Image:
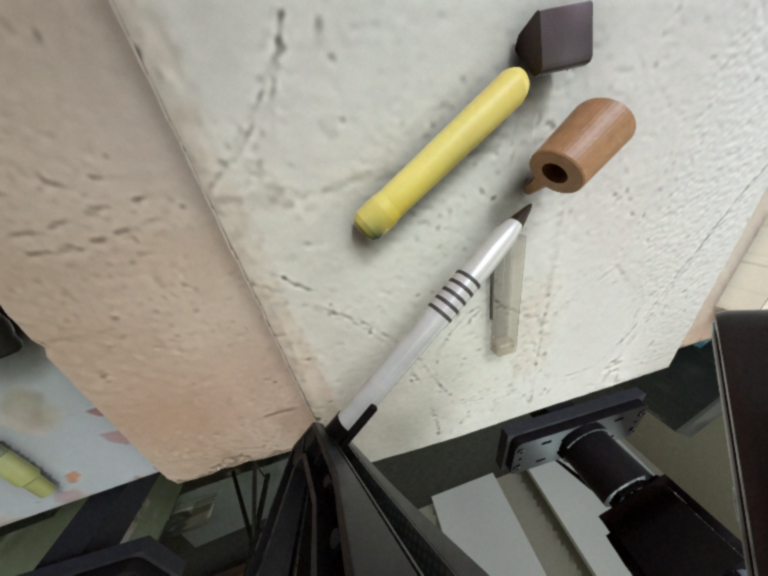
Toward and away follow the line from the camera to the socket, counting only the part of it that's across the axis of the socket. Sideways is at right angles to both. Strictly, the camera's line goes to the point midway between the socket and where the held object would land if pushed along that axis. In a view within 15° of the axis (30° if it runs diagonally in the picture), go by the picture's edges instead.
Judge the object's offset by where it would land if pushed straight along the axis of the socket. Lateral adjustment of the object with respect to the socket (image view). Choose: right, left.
Left
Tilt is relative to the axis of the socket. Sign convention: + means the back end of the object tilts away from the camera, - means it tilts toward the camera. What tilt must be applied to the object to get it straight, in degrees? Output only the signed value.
+11
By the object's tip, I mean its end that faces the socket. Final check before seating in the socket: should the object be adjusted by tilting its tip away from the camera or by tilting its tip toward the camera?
It should be adjusted by tilting its tip 11° toward the camera.
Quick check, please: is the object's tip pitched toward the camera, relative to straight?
No
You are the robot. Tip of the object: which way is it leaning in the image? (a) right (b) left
b
